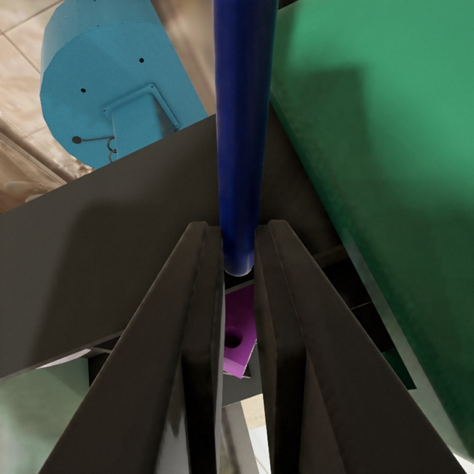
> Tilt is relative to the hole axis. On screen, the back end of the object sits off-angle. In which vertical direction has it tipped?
Up
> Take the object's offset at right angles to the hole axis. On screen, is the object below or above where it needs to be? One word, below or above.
below
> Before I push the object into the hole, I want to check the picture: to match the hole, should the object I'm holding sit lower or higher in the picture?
higher
